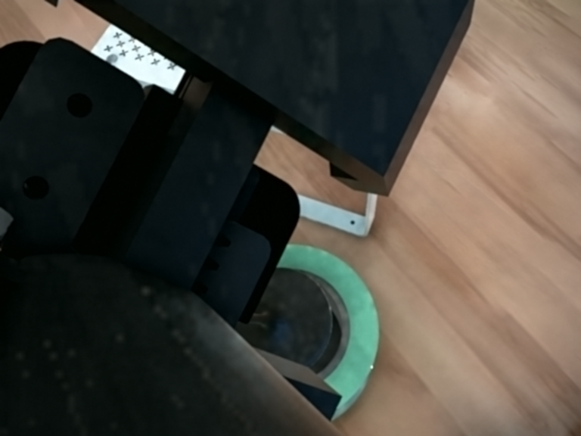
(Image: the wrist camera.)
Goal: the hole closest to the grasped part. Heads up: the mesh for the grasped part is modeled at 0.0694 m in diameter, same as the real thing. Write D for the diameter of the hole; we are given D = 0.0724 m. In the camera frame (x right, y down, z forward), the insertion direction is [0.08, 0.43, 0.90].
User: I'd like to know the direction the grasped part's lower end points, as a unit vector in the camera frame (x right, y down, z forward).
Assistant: [0.27, 0.21, 0.94]

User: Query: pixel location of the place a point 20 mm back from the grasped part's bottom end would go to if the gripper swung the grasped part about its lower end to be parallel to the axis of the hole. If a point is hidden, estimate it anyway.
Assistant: (276, 312)

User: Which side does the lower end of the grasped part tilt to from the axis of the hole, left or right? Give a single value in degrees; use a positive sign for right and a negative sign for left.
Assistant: 11

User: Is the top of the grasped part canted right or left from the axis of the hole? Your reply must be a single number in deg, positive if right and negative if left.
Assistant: -11

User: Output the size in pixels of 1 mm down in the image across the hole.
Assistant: 1.5

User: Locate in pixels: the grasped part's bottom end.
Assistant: (279, 320)

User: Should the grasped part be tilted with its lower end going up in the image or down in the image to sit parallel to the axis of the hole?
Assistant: down

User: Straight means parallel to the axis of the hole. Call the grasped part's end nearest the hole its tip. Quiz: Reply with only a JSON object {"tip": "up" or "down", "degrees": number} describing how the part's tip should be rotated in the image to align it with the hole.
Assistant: {"tip": "down", "degrees": 13}

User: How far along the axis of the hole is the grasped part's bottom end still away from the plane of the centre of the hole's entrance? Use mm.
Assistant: Hard to tell from nearly end-on: about 0 to 22 mm. A look from the side would settle it.

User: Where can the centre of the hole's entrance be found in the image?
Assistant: (287, 327)

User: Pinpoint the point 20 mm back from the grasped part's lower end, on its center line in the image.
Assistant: (270, 320)

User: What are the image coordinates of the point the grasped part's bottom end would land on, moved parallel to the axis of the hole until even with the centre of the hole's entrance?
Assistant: (281, 325)

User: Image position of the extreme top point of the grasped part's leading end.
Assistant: (277, 268)

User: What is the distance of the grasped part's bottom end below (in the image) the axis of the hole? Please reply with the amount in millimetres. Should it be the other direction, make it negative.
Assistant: -1

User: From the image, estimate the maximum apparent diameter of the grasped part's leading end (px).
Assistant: 109

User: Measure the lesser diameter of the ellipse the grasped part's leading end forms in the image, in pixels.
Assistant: 102
